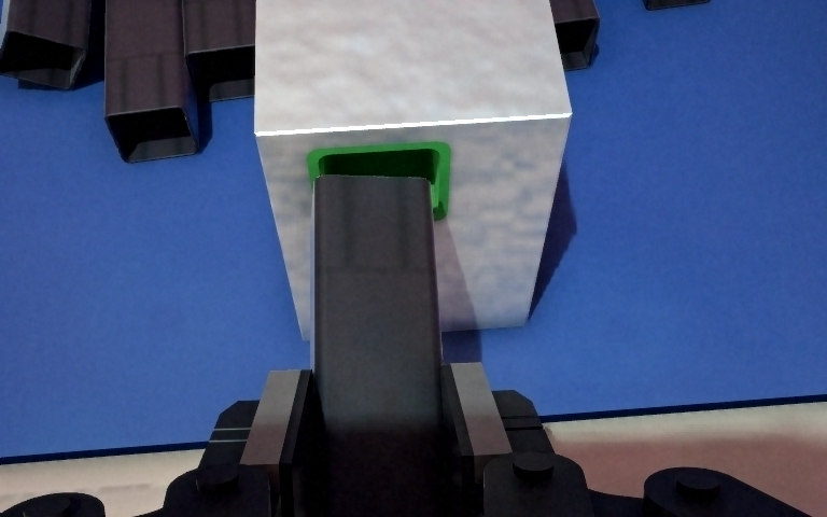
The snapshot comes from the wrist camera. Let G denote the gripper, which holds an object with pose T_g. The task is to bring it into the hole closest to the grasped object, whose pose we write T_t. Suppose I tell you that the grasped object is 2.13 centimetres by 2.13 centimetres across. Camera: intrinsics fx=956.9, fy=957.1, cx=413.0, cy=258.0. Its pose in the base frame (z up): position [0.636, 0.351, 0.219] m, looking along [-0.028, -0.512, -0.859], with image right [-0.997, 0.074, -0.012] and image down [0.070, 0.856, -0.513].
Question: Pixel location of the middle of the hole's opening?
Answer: (380, 187)
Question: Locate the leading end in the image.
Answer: (368, 205)
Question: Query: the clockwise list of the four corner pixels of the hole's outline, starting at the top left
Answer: (317, 155), (440, 147), (438, 215), (326, 222)
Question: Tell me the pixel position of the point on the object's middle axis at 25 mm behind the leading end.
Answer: (372, 327)
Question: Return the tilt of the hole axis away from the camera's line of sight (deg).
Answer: 55
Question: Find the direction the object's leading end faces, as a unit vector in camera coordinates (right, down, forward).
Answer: [-0.05, -0.89, 0.46]
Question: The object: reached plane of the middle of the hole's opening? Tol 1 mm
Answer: No
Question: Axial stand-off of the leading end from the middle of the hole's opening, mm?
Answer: 4 mm
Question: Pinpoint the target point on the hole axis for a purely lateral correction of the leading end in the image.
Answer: (381, 204)
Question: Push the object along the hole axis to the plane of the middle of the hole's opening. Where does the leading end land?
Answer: (367, 188)
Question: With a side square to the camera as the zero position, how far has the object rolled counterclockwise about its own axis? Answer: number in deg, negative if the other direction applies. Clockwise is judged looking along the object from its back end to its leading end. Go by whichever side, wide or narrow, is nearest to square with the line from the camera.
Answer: -6
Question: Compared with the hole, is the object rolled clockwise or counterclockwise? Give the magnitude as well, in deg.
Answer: 8 degrees clockwise
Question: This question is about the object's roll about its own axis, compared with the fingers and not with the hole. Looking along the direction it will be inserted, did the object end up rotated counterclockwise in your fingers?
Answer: No
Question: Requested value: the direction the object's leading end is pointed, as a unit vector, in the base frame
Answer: [-0.03, -1.00, 0.06]
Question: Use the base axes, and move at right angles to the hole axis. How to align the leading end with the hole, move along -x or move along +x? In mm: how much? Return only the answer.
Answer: 3 mm -x
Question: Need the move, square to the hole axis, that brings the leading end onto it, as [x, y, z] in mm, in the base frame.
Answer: [-2.5, 0.0, 0.2]
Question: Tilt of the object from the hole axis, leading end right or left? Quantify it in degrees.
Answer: 1 degree right
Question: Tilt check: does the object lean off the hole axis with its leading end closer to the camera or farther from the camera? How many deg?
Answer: 3 degrees closer
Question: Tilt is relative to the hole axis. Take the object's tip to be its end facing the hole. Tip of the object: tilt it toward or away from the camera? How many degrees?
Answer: Away, 3°
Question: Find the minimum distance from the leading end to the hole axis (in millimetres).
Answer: 3
